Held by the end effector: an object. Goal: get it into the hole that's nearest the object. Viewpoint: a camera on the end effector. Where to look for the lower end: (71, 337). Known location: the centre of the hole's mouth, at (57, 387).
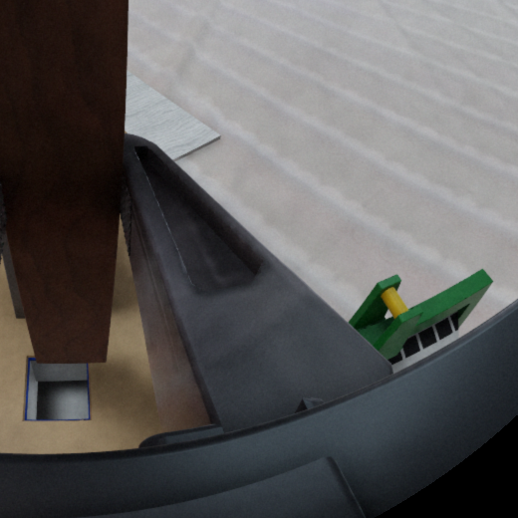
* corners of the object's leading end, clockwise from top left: (40, 311), (103, 310), (105, 363), (37, 364)
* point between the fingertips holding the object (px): (59, 160)
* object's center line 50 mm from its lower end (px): (67, 271)
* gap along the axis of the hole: 37 mm
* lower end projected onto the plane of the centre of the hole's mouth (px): (75, 376)
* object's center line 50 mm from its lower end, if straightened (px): (63, 255)
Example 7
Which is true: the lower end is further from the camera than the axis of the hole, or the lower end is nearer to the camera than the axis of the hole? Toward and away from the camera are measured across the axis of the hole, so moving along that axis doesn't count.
further
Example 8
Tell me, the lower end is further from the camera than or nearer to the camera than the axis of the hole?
further
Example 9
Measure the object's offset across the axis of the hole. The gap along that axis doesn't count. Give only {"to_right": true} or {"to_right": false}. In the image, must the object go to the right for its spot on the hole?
{"to_right": false}
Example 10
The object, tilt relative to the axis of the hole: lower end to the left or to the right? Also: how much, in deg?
left, 1°
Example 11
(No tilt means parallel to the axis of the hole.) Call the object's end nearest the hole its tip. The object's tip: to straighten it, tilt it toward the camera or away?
Toward, by 7°.
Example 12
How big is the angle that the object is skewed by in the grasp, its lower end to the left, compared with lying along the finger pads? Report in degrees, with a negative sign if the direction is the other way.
0
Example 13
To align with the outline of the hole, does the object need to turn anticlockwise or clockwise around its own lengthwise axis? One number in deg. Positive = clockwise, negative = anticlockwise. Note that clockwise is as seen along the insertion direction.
-1
